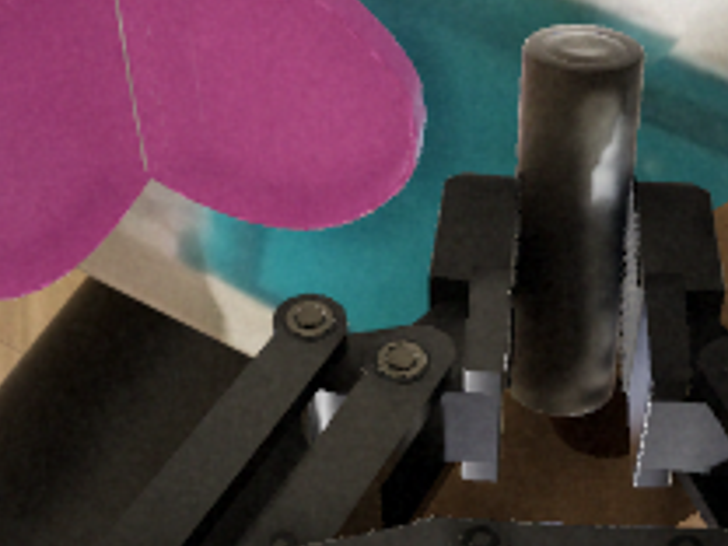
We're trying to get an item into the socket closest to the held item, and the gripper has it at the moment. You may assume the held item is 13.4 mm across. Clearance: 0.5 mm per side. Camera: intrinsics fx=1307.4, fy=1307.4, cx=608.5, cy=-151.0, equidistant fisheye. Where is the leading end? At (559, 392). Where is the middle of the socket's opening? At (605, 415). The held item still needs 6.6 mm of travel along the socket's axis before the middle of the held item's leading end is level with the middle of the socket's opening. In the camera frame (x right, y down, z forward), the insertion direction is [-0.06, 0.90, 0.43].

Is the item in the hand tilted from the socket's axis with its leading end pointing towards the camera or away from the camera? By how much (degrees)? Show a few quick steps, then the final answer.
If it were straight, the item would be seen about 41° from end-on
It's seen about 52° from end-on
Its back end leans 52 - 41 = 11° away from the camera, so its leading end points towards the camera
=> Towards, 11 degrees
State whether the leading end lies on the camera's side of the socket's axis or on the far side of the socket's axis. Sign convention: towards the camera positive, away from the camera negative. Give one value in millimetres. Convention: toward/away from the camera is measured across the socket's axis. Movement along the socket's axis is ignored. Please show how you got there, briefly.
Leading end at (559, 392), socket at (605, 415)
Gap along the axis ≈ 6.6 mm
Pushed straight in, it lands at (557, 425)
Its miss has a component of 13.2 px towards the camera
Scale that way ≈ 5.78 px/mm
Offset = 13.2 / 5.78 = 2.3 mm
=> +2.3
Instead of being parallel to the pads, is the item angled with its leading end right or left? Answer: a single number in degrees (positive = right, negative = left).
-1
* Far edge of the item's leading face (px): (562, 362)
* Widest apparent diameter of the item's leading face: 104 px
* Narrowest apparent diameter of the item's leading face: 62 px
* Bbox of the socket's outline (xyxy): [550, 374, 661, 457]
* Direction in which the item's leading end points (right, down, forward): [-0.07, 0.97, 0.24]
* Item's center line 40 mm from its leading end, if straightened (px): (572, 148)
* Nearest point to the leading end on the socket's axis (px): (608, 382)
